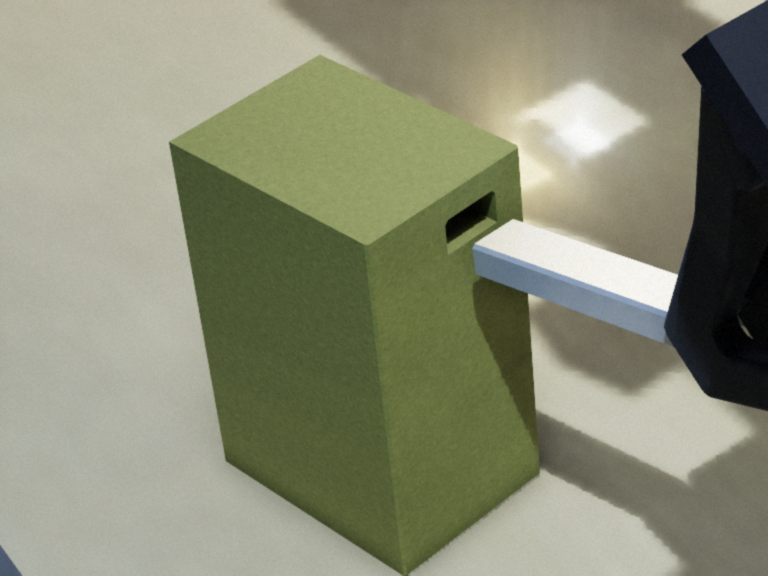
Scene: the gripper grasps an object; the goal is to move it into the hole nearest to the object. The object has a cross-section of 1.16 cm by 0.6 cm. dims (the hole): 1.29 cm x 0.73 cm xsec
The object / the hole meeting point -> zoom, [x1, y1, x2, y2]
[370, 100, 710, 440]
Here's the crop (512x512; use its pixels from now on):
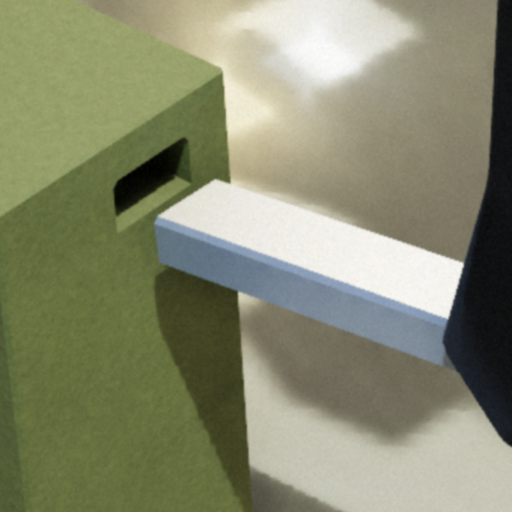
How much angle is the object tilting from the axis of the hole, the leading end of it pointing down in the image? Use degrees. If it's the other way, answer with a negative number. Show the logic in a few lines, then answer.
Leading end at (189, 219)
30 mm back along its center line: (384, 288)
If it were straight, that would be at (382, 316)
The difference has a component of 26.0 px up in the image
At about 8.85 px/mm, that's 26.0 / 8.85 = 2.9 mm
Its rear end leans asin(2.9 / 30) = 6° that way, so its leading end points down in the image
=> 6
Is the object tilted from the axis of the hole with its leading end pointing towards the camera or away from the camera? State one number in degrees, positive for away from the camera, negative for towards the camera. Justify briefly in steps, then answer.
If it were straight, the object would be seen about 55° from end-on
It's seen about 51° from end-on
Its rear end leans 55 - 51 = 4° towards the camera, so its leading end points away from the camera
=> 4
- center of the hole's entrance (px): (152, 183)
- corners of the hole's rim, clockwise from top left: (112, 183), (187, 134), (191, 183), (117, 233)
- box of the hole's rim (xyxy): [112, 134, 191, 233]
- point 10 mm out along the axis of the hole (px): (214, 214)
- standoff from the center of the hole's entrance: 5.6 mm
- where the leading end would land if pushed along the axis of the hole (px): (155, 202)
